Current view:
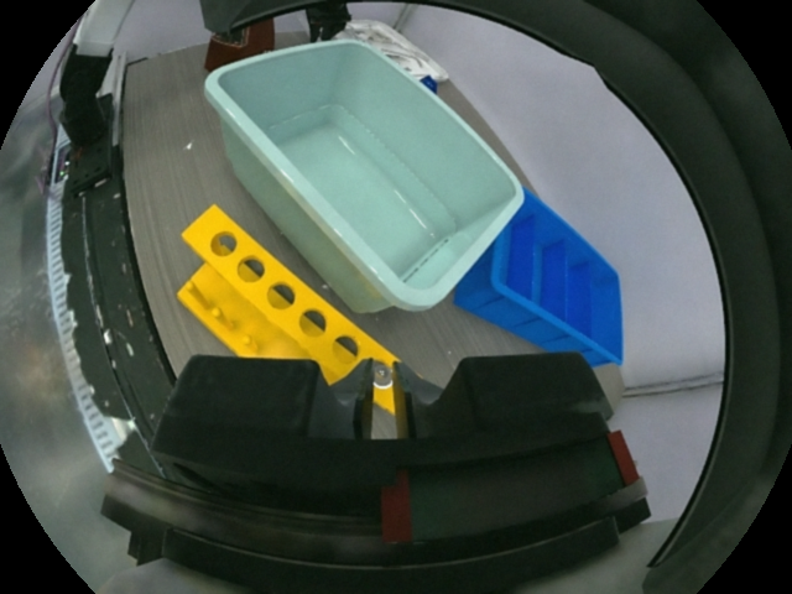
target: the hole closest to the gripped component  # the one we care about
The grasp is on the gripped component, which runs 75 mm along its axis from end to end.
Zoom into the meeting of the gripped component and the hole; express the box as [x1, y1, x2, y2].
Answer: [330, 310, 460, 440]
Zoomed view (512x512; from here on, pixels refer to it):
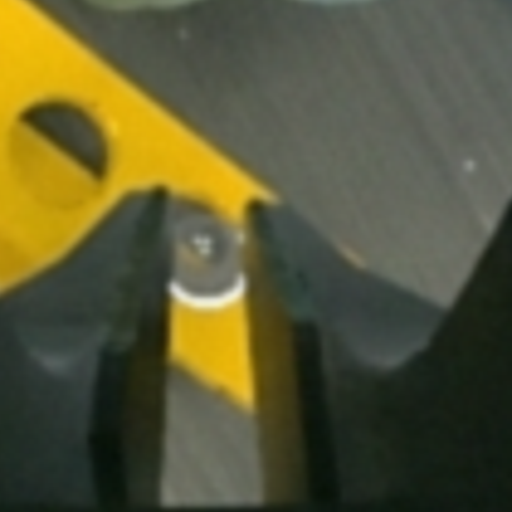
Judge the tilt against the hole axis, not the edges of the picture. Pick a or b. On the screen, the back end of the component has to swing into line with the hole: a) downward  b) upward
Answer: b
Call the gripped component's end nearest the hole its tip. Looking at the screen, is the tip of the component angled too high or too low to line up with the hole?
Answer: Too high
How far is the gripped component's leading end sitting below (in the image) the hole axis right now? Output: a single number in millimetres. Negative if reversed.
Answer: -0.4
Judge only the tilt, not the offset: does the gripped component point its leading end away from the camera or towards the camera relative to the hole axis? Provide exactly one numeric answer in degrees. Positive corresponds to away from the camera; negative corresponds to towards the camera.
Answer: 21
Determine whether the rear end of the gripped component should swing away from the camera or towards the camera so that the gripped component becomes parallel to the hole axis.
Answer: Away
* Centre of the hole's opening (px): (192, 247)
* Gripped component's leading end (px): (202, 244)
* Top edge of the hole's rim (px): (187, 192)
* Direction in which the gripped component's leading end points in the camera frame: [-0.05, 0.23, 0.97]
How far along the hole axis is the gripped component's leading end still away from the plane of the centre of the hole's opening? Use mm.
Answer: Can't tell exactly from this far: about 0 to 18 mm. A closer look would settle it.
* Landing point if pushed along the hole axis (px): (193, 245)
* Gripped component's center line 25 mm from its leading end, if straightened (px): (253, 239)
